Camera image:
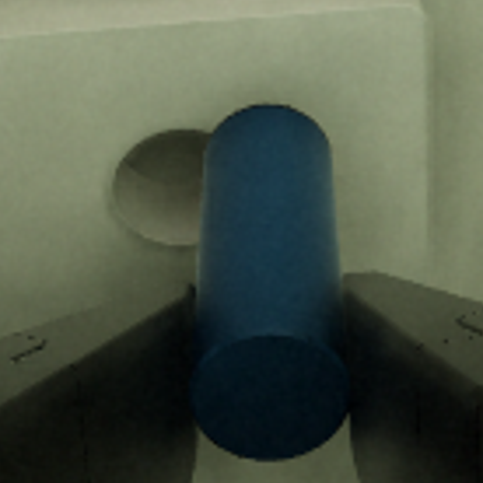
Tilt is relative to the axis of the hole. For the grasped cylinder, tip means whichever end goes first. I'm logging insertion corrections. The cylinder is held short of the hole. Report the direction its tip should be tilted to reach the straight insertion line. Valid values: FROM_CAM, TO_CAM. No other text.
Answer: TO_CAM

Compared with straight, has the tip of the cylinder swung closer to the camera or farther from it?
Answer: farther

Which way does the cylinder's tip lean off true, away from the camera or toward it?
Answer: Away

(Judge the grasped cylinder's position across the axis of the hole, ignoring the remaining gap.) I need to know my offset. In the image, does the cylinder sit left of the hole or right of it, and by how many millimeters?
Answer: Right of it, 11.0 mm

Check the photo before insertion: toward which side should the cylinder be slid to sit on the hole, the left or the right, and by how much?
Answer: The left, 11.0 mm

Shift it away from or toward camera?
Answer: Away

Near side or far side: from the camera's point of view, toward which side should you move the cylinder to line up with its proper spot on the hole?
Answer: Far side

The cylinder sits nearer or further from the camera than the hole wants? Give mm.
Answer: Nearer, 3.9 mm.

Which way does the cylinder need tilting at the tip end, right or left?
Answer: Left

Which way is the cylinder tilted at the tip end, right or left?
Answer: Right
